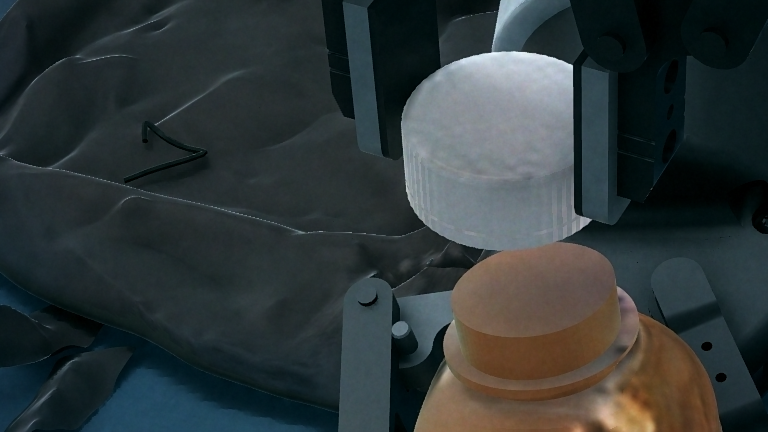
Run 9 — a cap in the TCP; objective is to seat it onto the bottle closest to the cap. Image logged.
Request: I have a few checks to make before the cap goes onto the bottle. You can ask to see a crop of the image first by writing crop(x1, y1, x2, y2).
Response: crop(360, 10, 710, 360)
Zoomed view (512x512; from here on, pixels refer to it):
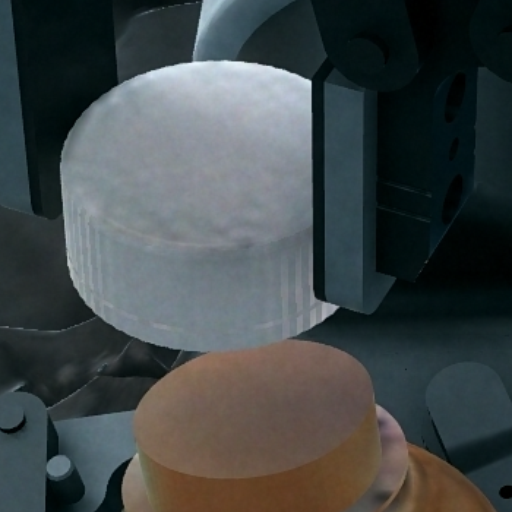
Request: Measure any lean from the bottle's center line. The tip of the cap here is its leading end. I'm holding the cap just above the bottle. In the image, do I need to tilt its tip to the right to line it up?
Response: Yes
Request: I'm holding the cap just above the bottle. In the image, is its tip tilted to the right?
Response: No
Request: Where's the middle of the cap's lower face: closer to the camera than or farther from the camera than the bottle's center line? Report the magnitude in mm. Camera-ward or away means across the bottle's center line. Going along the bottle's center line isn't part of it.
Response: Farther, 2.4 mm
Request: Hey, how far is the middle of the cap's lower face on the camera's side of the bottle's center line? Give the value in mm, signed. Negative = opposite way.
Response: -2.4
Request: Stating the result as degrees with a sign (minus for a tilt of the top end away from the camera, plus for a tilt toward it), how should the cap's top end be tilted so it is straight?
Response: -11°
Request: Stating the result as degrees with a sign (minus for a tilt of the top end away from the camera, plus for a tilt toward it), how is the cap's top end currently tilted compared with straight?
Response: +11°
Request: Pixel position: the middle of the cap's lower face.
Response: [217, 251]
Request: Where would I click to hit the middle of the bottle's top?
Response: [252, 406]
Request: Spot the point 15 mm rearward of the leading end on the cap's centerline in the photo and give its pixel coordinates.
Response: [213, 162]
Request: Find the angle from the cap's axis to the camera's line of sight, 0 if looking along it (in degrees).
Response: 49°
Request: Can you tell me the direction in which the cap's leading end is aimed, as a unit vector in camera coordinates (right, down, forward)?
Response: [0.07, 0.74, 0.67]
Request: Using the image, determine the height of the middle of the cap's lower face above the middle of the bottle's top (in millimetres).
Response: 23.0 mm
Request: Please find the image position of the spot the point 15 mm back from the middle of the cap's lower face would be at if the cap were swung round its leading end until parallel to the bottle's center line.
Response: [197, 152]
